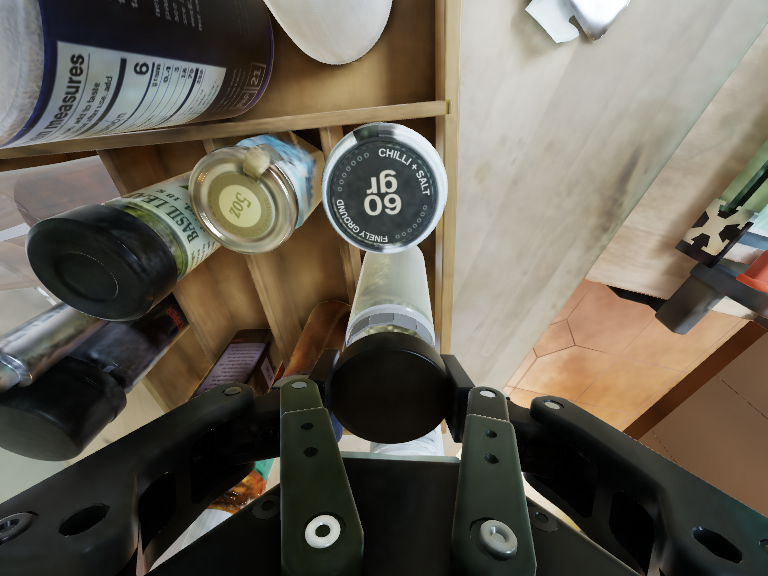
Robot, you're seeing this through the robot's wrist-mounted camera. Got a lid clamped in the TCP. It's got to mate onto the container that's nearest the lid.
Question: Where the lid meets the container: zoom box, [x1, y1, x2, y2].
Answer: [300, 290, 500, 490]
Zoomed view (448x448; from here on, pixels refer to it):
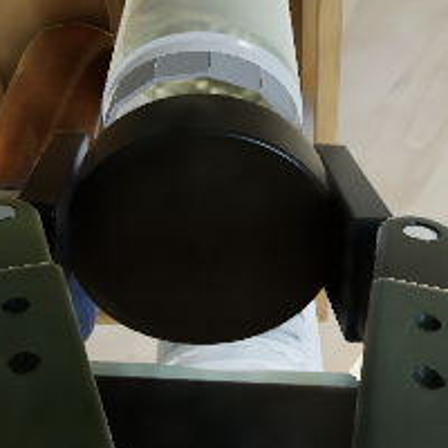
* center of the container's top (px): (200, 150)
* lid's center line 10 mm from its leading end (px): (201, 237)
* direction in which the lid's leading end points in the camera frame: [0.02, -0.39, 0.92]
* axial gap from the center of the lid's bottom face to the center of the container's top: 16.5 mm
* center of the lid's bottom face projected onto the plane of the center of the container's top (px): (203, 143)
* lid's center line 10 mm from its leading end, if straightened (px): (199, 243)
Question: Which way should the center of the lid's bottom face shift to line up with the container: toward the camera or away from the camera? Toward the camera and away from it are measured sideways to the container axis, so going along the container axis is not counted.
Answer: away
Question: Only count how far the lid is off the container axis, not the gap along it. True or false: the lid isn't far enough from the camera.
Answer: True
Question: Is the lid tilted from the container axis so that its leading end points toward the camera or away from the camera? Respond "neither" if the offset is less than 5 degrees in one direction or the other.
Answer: away
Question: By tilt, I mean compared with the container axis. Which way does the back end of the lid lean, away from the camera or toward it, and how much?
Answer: Toward the camera, 9.0 degrees.
